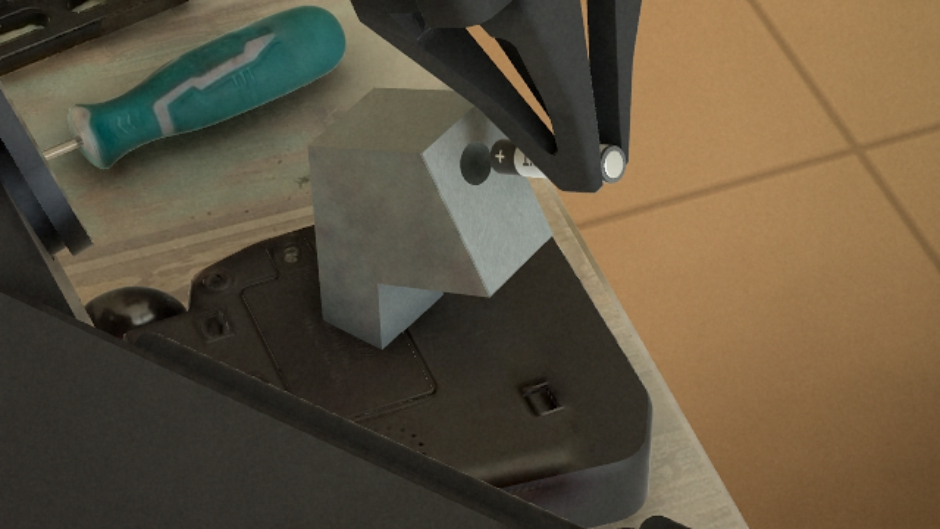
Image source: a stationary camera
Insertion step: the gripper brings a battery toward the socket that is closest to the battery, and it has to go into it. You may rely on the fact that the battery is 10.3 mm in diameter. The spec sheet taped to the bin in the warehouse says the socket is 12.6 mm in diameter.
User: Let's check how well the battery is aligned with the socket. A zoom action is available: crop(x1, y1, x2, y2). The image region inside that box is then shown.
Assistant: crop(420, 70, 570, 220)
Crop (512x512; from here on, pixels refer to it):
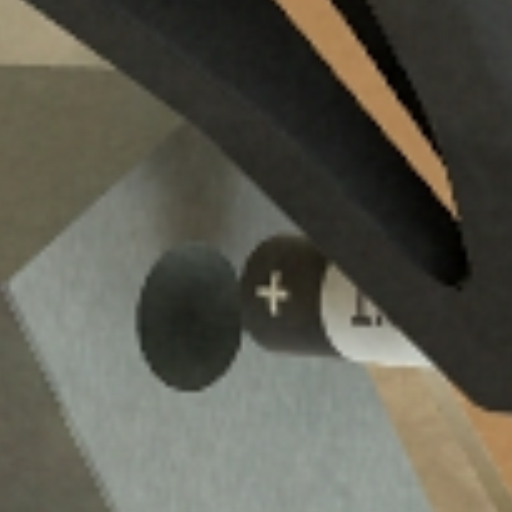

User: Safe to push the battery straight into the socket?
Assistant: Not yet. Shift the battery 2 mm down in the image and 1 mm away from the camera. Then push it straight in.
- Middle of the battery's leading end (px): (268, 292)
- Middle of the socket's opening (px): (191, 317)
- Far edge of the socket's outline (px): (245, 320)
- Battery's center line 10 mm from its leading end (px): (355, 298)
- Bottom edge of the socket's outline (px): (186, 392)
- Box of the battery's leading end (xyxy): [225, 232, 311, 352]
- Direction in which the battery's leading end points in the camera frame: [-0.70, -0.08, 0.71]
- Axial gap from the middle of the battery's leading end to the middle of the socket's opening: 10 mm
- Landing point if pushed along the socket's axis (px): (185, 287)
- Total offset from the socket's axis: 3 mm
